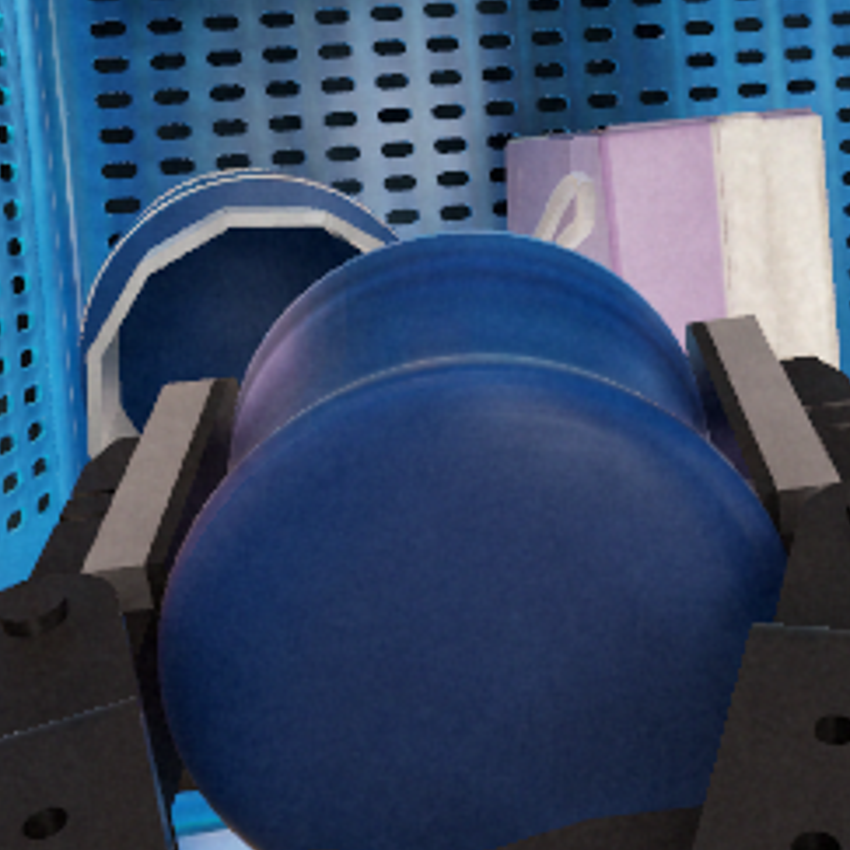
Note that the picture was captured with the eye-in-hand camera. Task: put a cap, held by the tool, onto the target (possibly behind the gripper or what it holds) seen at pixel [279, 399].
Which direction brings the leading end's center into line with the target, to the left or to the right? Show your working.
Leading end at [470, 453], target at [279, 399]
Gap along the axis ≈ 15.1 mm
Pushed straight on, it lands at [446, 428]
Its miss has a component of 166.9 px to the right
Scale that way ≈ 9.29 px/mm
Offset = 166.9 / 9.29 = 18.0 mm
Answer: left
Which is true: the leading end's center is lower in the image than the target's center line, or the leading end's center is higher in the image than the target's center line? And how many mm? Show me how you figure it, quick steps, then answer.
Leading end at [470, 453], target at [279, 399]
Gap along the axis ≈ 15.1 mm
Pushed straight on, it lands at [446, 428]
Its miss has a component of 34.4 px toward the bottom of the picture
Scale that way ≈ 9.25 px/mm
Offset = 34.4 / 9.25 = 3.7 mm
Answer: lower, 3.7 mm
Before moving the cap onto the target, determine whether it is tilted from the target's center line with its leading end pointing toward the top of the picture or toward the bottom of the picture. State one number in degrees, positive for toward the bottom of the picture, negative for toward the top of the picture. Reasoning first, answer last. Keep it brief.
Leading end at [470, 453]
30 mm back along its center line: [480, 625]
If it were straight, that would be at [535, 519]
The difference has a component of 109.0 px toward the bottom of the picture
At about 12.37 px/mm, that's 109.0 / 12.37 = 8.8 mm
Its tail end leans asin(8.8 / 30) = 17° that way, so its leading end points toward the top of the picture
Answer: -17
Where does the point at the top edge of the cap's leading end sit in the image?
[472, 229]
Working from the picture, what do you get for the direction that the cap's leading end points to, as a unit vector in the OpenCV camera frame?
[-0.06, -0.32, 0.95]
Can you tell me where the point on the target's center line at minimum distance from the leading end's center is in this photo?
[287, 421]
